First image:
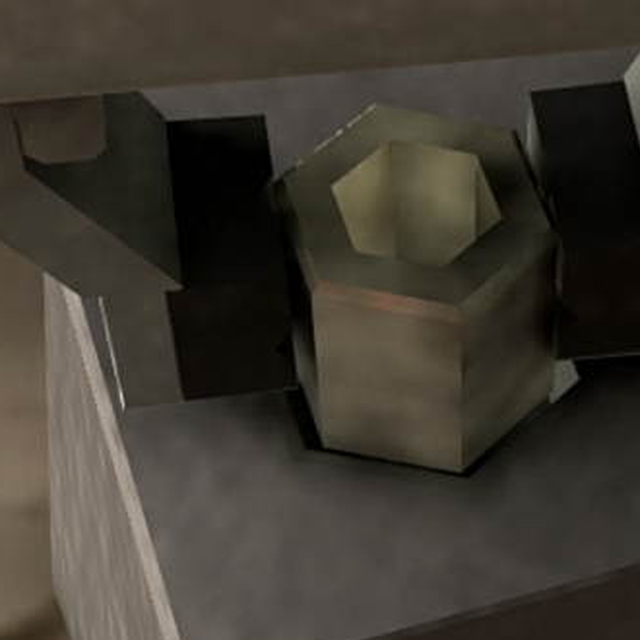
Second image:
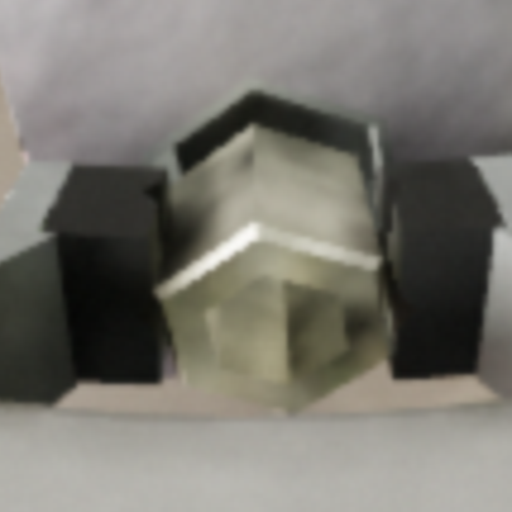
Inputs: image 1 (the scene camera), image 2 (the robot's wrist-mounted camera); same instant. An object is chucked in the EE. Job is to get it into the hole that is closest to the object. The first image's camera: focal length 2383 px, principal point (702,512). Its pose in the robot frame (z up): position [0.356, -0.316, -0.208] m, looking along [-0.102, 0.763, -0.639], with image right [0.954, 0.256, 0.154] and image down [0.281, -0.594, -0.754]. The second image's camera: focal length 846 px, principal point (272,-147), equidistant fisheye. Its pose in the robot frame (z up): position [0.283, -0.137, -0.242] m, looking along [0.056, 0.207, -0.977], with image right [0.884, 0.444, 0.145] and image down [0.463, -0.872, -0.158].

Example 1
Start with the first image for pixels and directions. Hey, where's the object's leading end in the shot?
(420,364)

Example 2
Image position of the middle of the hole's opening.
(420,350)

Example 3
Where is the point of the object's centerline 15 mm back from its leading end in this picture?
(417,257)

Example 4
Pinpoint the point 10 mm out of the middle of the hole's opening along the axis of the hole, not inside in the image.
(418,282)

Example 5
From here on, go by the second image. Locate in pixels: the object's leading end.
(272,214)

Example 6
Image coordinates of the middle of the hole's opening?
(274,198)

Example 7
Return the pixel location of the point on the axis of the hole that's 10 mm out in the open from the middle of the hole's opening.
(275,246)

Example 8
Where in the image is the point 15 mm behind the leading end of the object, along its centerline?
(275,290)

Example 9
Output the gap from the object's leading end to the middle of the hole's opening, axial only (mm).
1

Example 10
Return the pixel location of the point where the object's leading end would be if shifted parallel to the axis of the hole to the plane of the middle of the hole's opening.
(272,212)

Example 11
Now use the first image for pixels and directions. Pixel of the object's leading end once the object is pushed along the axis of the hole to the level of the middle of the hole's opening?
(420,368)

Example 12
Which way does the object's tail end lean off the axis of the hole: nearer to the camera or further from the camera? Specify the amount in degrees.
1° further

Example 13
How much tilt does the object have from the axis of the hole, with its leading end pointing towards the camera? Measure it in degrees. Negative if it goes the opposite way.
1

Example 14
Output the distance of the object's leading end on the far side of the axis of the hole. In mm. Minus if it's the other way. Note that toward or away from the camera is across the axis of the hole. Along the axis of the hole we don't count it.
-2

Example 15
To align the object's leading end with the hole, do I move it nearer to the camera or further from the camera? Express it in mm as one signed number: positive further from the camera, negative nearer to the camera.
2

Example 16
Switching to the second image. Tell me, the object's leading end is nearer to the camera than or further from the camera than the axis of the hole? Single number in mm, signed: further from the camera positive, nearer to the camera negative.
2

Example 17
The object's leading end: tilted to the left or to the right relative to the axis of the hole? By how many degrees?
1° left
